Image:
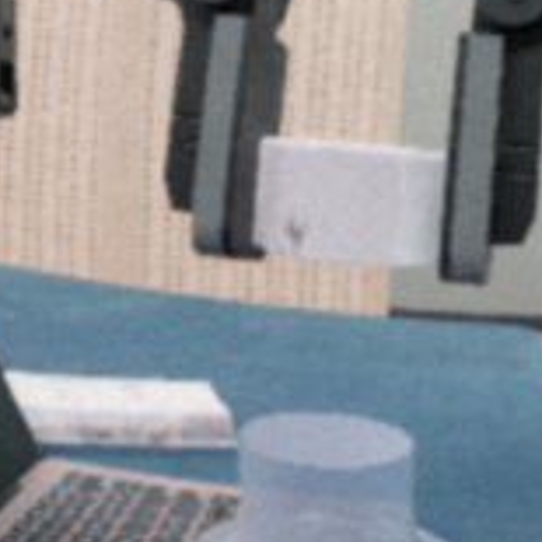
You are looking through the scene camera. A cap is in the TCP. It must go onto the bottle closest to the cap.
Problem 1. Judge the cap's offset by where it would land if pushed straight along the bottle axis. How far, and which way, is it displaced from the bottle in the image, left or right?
2.9 mm right
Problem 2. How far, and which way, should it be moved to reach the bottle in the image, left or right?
2.9 mm left
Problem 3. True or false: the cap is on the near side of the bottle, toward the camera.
False
